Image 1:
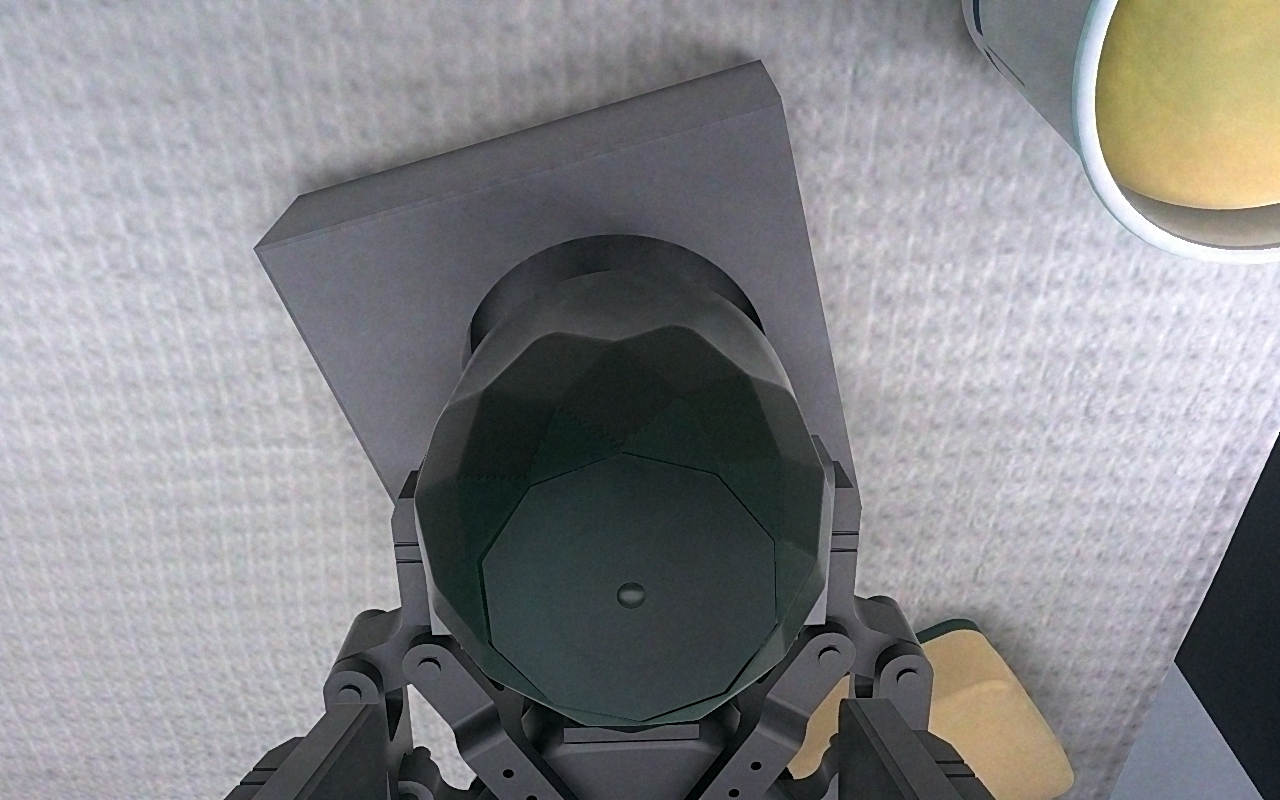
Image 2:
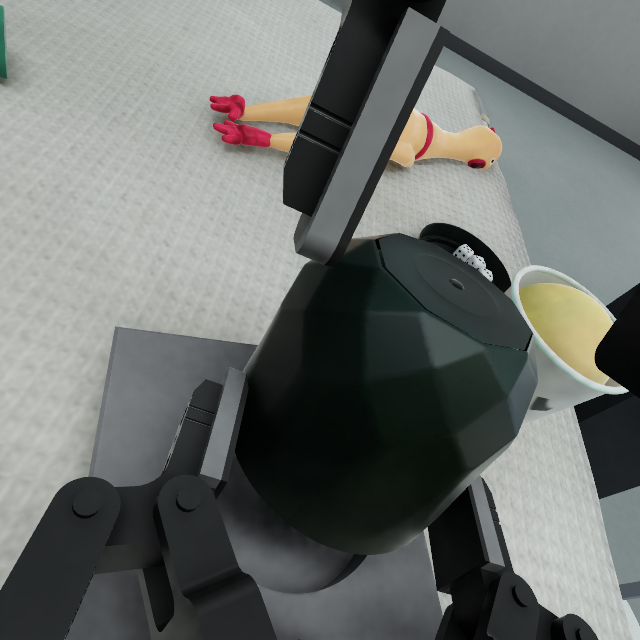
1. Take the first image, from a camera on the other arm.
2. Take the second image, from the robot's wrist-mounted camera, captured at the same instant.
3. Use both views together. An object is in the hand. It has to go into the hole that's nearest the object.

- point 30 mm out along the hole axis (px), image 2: (328, 445)
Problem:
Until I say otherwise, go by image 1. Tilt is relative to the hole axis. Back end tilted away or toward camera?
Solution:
toward
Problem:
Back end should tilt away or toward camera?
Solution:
away
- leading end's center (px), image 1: (625, 440)
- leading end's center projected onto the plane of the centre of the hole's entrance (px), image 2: (302, 468)
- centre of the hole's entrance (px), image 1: (617, 378)
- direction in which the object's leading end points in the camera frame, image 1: [-0.02, -0.31, 0.95]
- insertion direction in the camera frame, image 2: [-0.40, 0.57, 0.72]
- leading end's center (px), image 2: (337, 437)
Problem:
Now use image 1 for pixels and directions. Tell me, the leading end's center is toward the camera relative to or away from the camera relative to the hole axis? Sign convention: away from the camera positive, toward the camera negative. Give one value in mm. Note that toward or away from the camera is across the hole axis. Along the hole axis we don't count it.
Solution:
-3
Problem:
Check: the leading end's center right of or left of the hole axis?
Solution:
right
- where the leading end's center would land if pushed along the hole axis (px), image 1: (625, 367)
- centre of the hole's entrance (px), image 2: (295, 474)
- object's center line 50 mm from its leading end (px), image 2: (419, 329)
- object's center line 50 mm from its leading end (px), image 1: (627, 545)
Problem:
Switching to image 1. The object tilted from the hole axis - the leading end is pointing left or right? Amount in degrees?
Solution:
0°
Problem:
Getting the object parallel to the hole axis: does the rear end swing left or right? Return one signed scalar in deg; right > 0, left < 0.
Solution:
0
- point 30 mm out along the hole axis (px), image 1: (615, 448)
